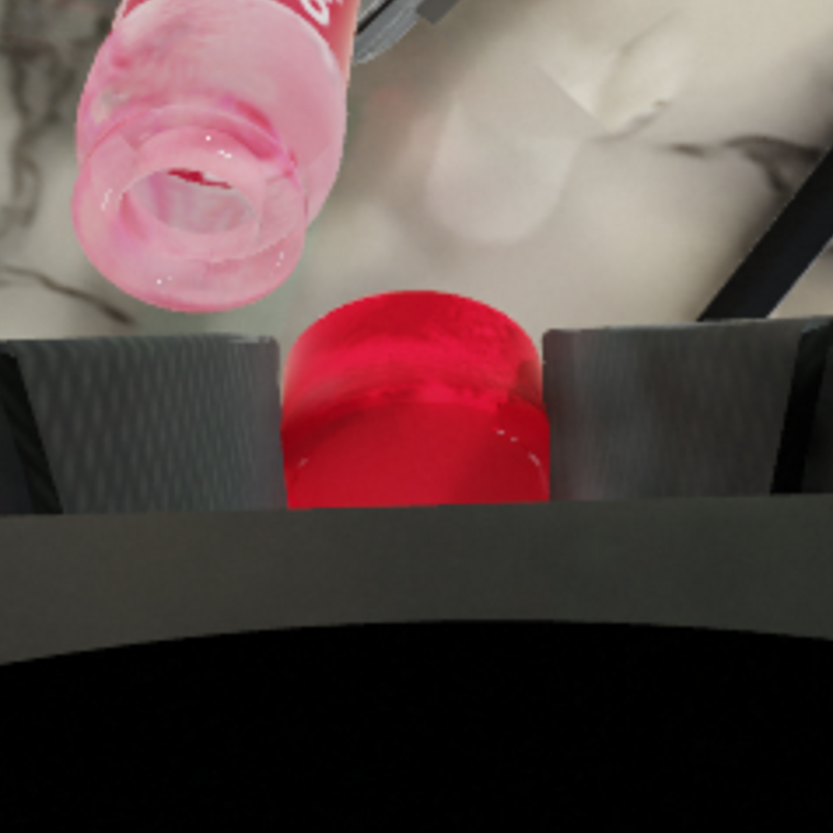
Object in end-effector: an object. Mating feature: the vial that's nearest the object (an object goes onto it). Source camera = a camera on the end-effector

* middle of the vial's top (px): [185, 230]
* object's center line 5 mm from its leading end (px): [415, 440]
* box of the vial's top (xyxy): [68, 135, 304, 318]
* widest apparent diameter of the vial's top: 238 px
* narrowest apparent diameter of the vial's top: 179 px
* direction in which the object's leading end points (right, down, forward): [0.01, -0.61, 0.79]
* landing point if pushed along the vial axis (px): [417, 295]
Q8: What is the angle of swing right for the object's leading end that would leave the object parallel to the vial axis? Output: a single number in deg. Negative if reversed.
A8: +6
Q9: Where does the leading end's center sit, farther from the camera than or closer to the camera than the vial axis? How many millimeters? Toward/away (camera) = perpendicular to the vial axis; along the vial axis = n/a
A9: farther, 2.3 mm
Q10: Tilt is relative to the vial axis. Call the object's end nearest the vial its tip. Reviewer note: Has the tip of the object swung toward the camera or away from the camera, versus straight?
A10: The tip has swung 4° toward the camera.
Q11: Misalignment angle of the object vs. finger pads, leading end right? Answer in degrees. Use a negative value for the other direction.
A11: 0
